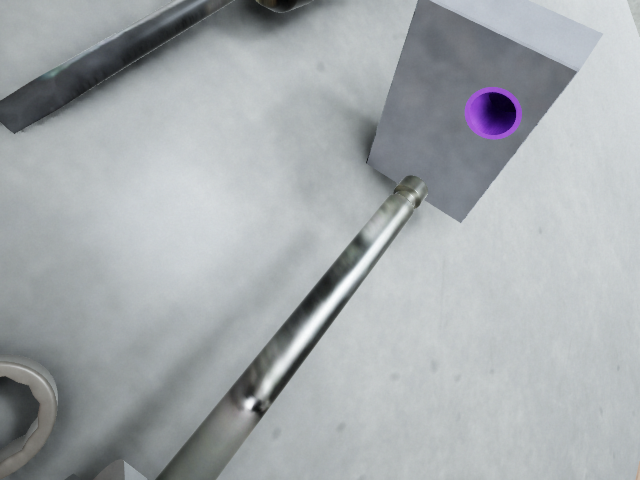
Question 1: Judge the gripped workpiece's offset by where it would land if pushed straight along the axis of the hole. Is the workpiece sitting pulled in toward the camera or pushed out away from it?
Pushed out away from the camera, 17.2 mm.
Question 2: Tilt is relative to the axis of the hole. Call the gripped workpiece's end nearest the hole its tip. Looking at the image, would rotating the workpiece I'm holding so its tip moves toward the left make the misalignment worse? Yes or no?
Yes
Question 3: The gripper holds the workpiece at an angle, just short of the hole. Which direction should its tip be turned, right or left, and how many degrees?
Right, 2 degrees
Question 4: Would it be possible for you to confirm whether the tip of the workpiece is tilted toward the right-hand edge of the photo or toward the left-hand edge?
It is tilted toward the left-hand edge.
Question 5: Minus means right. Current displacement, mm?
3.3 mm
